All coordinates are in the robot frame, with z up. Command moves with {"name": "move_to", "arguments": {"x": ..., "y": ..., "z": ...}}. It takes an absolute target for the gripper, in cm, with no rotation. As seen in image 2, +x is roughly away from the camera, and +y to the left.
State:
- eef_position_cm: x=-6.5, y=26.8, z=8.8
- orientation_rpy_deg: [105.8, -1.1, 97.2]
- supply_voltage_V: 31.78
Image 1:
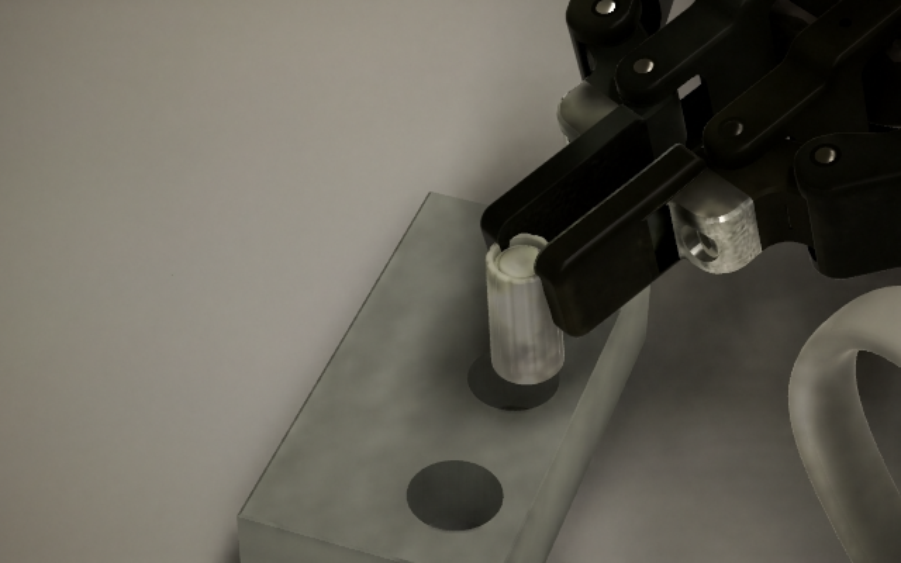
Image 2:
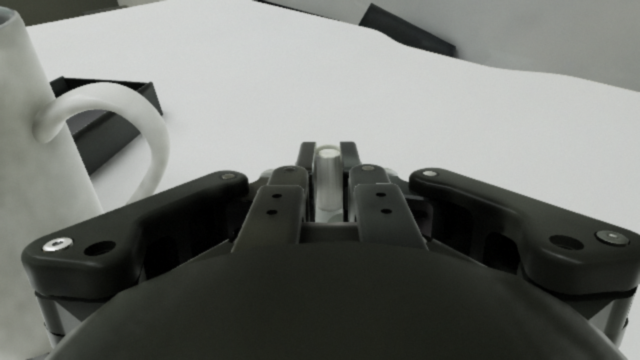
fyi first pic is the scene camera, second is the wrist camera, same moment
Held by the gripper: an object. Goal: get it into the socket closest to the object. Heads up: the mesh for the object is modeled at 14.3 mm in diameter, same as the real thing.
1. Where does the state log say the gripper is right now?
x=-6.5, y=26.8, z=8.8
